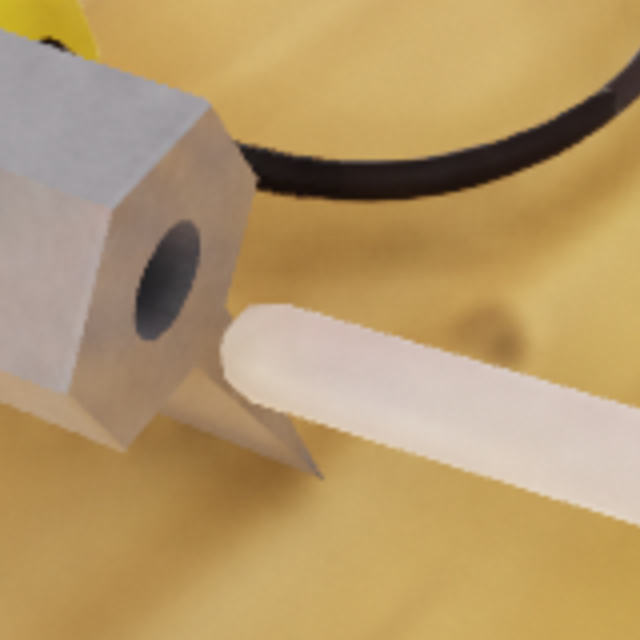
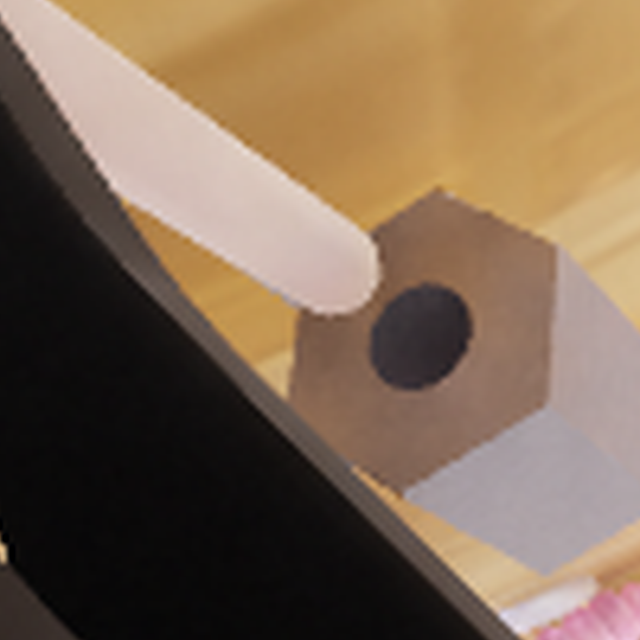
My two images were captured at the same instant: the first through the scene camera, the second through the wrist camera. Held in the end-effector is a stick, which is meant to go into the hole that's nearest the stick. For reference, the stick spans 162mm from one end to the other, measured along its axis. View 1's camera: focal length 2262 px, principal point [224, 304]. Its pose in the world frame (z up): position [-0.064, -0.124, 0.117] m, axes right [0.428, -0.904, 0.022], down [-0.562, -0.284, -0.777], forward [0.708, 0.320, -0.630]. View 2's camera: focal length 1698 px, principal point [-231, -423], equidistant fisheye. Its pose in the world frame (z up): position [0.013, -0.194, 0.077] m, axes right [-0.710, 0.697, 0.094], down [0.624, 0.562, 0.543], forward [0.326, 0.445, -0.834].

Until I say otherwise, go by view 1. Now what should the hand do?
Swing the stick's rear end 3 degrees toward the bottom of the picture and 3 degrees further from the camera, pivoting on its leading end. Move the stick 2.5 mm toward the top of the picture and 6.2 mm nearer to the camera. Then push it straight in.
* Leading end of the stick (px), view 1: [230, 340]
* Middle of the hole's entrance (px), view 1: [167, 281]
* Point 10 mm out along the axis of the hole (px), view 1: [286, 326]
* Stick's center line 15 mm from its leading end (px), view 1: [407, 397]
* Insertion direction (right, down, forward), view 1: [-0.87, -0.33, 0.38]
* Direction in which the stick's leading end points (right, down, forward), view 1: [-0.87, -0.27, 0.42]
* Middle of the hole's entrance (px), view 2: [419, 336]
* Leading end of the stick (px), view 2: [350, 280]
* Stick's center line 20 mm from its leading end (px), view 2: [250, 211]
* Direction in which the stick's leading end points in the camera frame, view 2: [0.63, 0.57, 0.53]
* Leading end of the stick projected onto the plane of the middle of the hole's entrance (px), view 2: [368, 294]
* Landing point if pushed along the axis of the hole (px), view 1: [186, 323]
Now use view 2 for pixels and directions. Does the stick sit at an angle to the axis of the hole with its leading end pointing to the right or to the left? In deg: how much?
Left, 1 degree
